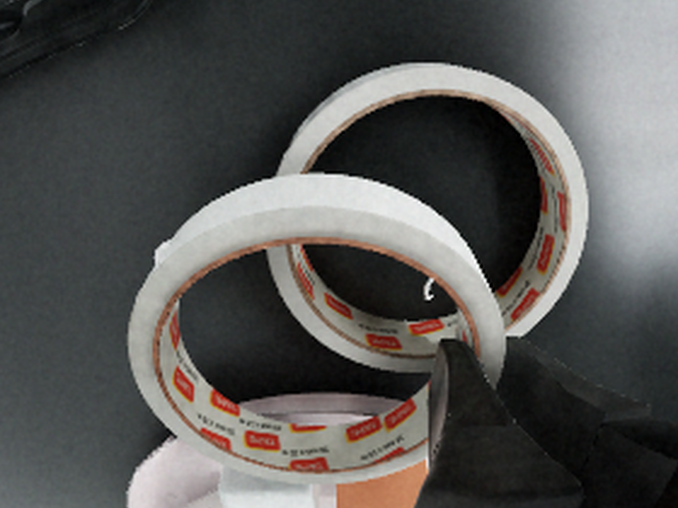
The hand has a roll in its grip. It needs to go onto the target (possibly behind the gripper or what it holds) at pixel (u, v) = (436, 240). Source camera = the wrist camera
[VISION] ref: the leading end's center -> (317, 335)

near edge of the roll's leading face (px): (276, 176)
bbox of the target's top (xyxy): [264, 67, 586, 373]
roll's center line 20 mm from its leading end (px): (316, 389)
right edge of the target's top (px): (589, 213)
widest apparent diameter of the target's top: 330 px
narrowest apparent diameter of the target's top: 300 px
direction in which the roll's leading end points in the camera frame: [-0.01, -0.47, 0.88]
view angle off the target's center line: 26.9°
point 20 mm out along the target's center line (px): (453, 276)
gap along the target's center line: 9.2 mm
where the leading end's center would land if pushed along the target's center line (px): (318, 317)

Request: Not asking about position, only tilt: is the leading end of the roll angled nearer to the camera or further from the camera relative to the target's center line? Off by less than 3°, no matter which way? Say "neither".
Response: nearer

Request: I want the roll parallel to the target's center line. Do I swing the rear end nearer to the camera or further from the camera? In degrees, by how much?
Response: nearer, 4.2°

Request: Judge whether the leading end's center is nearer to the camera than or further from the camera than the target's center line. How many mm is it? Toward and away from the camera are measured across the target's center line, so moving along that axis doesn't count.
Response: further, 17.9 mm

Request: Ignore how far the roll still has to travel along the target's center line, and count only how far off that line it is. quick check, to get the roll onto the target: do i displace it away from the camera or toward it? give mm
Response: toward the camera, 17.9 mm
